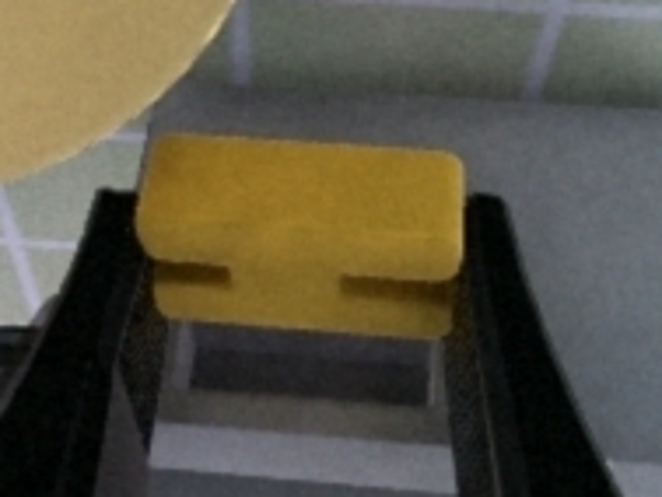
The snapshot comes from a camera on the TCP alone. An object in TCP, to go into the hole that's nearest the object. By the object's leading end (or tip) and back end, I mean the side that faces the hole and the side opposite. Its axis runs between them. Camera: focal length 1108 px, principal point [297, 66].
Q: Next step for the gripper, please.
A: Move the object 1 mm to the left and 2 mm away from the viewer. Then slide it straight in.

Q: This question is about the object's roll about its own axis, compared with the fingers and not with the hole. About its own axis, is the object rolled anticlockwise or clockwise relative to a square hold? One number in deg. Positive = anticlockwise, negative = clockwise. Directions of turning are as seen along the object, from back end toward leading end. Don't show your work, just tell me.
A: -4

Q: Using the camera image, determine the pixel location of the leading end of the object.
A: [305, 289]

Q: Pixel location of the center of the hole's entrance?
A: [305, 355]

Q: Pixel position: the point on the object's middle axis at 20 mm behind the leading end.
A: [300, 195]

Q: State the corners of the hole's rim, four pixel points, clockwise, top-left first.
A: [184, 305], [436, 324], [434, 408], [170, 387]

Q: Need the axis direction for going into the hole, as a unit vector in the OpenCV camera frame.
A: [0.03, 0.63, 0.78]

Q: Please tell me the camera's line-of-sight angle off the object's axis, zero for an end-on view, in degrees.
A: 29°

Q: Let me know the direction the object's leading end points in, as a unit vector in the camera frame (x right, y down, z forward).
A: [0.03, 0.64, 0.76]

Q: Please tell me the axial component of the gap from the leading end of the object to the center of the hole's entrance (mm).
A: 22 mm

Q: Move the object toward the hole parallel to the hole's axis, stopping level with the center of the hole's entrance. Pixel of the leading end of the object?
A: [309, 368]
